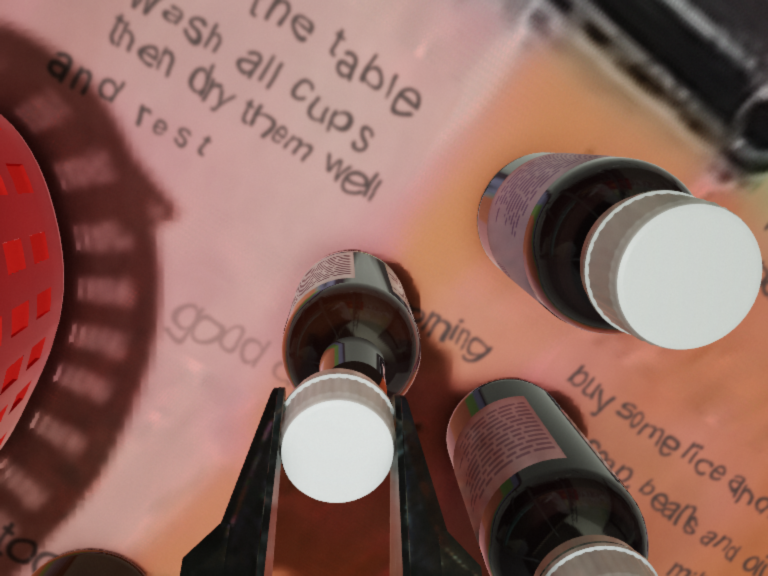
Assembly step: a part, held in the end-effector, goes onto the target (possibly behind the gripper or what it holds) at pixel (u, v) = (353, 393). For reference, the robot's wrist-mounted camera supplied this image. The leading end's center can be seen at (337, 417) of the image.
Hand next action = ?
Move the part 3.2 mm right and 1.6 mm toward the camera. Then guide it straight on.
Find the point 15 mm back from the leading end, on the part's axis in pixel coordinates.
(337, 452)
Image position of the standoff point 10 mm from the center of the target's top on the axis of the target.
(353, 411)
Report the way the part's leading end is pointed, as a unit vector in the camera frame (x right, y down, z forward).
[-0.06, -0.23, 0.97]
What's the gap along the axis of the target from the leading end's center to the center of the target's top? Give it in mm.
9.0 mm
